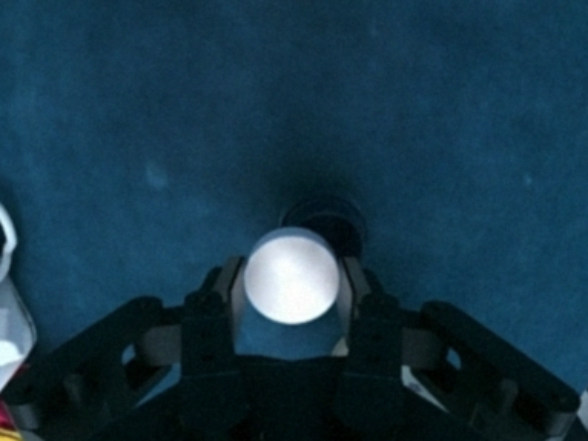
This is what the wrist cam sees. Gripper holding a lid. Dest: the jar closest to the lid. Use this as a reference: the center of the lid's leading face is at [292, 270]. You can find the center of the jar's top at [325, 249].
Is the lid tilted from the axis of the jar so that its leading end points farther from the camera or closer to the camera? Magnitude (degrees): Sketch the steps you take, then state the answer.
Leading end at [292, 270]
10 mm back along its center line: [292, 280]
If it were straight, that would be at [292, 283]
The difference has a component of 2.9 px closer to the camera
At about 2.04 px/mm, that's 2.9 / 2.04 = 1.4 mm
Its rear end leans asin(1.4 / 10) = 8° that way, so its leading end points farther from the camera
Answer: farther, 8°
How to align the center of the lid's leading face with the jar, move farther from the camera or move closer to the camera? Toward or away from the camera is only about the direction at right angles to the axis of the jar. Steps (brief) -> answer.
Leading end at [292, 270], jar at [325, 249]
Gap along the axis ≈ 3.6 mm
Pushed straight on, it lands at [292, 266]
Its miss has a component of 14.9 px farther from the camera
Scale that way ≈ 1.98 px/mm
Offset = 14.9 / 1.98 = 7.5 mm
Answer: closer
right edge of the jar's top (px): [366, 245]
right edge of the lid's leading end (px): [337, 267]
